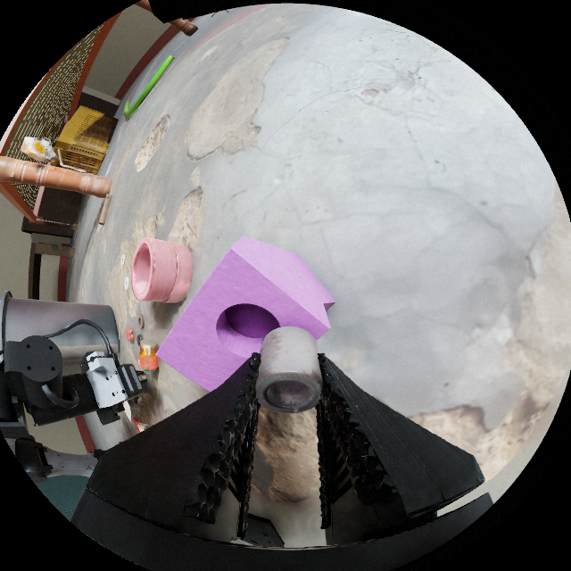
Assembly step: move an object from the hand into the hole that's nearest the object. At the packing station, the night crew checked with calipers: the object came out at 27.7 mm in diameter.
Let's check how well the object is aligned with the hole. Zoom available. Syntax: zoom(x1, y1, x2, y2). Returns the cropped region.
zoom(190, 200, 420, 430)
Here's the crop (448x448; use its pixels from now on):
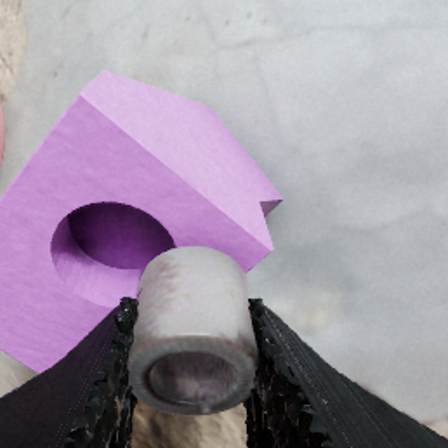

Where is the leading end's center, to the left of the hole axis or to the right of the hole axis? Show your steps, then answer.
Leading end at (193, 289), hole at (113, 259)
Gap along the axis ≈ 1.1 mm
Pushed straight in, it lands at (193, 286)
Its miss has a component of 82.7 px to the right
Scale that way ≈ 4.03 px/mm
Offset = 82.7 / 4.03 = 20.5 mm
Final answer: Right

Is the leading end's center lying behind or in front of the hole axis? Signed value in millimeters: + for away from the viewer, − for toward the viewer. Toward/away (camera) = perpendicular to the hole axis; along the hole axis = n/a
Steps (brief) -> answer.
Leading end at (193, 289), hole at (113, 259)
Gap along the axis ≈ 1.1 mm
Pushed straight in, it lands at (193, 286)
Its miss has a component of 17.5 px away from the viewer
Scale that way ≈ 3.17 px/mm
Offset = 17.5 / 3.17 = 5.5 mm
Final answer: 5.5

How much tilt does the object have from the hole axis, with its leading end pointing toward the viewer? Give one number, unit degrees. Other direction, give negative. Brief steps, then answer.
If it were straight, the object would be seen about 39° from end-on
It's seen about 40° from end-on
Its back end leans 40 - 39 = 1° away from the viewer, so its leading end points toward the viewer
Final answer: 1
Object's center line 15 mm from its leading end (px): (193, 331)
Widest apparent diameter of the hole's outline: 130 px
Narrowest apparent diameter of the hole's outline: 104 px
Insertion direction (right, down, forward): [0.01, -0.38, 0.92]
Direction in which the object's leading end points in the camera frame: [0.01, -0.40, 0.92]
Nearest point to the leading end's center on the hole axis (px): (112, 261)
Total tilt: 1°
